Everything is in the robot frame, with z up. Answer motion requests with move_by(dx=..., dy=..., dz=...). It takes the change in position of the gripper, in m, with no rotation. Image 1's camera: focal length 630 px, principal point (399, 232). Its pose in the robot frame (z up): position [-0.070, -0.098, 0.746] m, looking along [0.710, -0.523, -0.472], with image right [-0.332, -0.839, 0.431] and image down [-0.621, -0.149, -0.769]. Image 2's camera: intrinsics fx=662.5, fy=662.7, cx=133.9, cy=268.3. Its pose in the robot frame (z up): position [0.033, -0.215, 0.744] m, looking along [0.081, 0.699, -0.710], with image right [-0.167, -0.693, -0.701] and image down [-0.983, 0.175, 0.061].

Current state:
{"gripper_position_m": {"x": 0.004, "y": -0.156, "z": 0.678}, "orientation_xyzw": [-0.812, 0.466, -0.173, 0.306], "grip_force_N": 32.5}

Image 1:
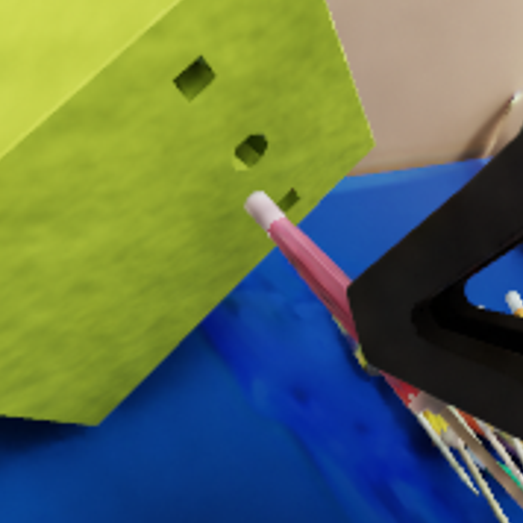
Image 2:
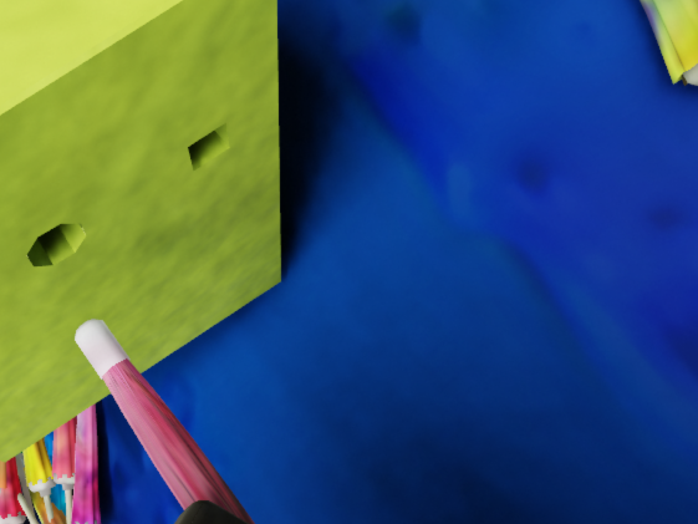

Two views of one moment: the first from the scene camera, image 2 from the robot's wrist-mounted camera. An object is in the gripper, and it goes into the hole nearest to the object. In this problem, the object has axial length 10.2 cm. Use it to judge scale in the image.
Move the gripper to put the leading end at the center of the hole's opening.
move_by(dx=0.012, dy=-0.001, dz=0.003)
